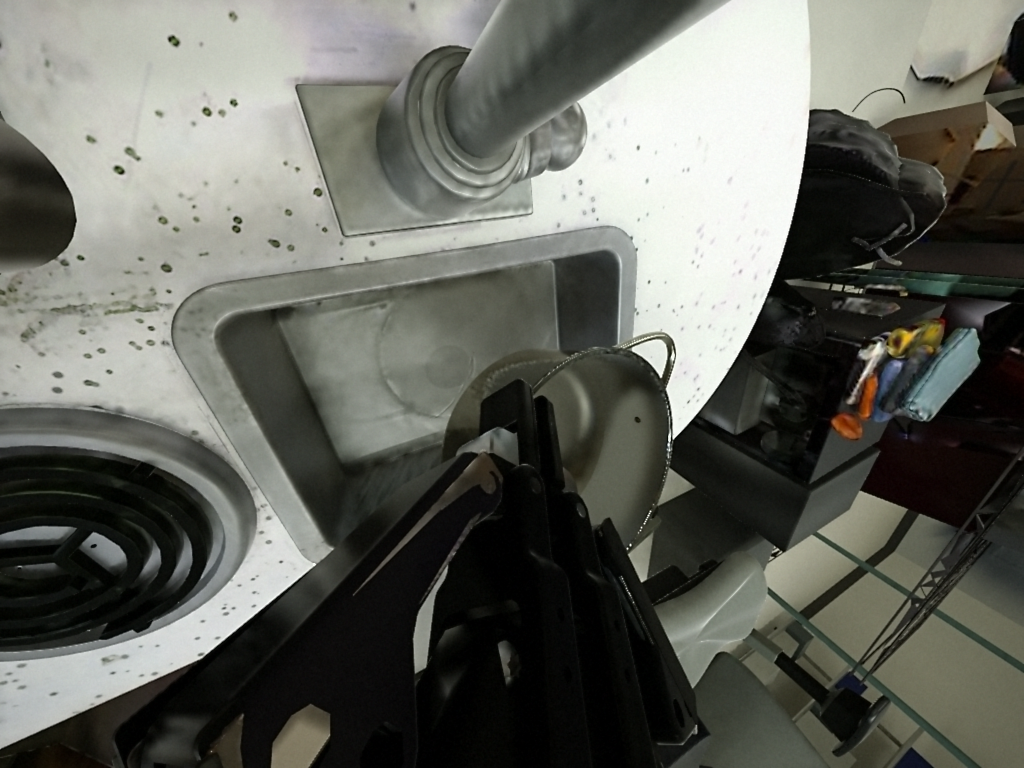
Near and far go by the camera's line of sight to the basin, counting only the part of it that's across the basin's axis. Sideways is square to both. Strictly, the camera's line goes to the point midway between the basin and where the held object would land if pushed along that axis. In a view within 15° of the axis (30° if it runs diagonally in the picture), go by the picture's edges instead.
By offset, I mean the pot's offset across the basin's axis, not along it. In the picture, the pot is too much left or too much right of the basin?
Too much right

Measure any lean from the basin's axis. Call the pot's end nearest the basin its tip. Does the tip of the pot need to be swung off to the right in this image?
Yes.

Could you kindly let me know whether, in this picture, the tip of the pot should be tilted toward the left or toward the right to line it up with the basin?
The tip should be tilted toward the right.

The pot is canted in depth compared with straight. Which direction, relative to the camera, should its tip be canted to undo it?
Toward the camera

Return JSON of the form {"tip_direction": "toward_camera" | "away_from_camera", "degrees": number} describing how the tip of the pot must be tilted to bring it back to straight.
{"tip_direction": "toward_camera", "degrees": 3}

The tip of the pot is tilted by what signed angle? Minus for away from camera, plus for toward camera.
-3°

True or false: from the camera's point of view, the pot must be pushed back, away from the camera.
False

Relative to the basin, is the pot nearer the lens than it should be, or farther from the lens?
Farther

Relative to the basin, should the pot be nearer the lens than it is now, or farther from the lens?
Nearer
